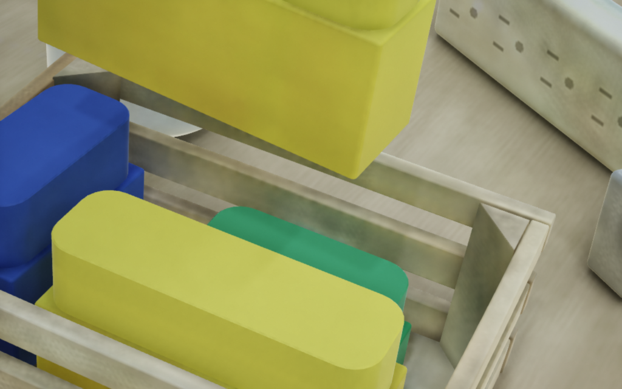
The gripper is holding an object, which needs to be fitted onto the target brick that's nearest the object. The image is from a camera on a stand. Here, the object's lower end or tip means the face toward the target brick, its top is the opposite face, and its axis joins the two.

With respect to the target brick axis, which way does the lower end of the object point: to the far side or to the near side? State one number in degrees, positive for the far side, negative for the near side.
0
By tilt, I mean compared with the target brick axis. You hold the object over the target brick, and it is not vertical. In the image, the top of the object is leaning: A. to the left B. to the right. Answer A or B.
B
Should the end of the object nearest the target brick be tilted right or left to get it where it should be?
right
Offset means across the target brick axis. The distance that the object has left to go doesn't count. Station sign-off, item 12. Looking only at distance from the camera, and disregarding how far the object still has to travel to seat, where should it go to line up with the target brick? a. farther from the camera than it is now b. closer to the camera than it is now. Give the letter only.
b
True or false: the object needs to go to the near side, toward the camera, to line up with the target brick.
True
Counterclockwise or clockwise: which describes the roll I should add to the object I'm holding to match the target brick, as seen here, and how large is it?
Counterclockwise, 4°.
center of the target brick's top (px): [300, 261]
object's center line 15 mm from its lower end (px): [226, 30]
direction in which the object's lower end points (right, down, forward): [-0.13, 0.78, 0.61]
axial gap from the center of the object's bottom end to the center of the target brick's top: 5.2 cm
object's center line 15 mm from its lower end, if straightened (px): [224, 29]
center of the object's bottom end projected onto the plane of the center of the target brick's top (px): [210, 233]
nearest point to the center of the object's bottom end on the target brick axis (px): [320, 108]
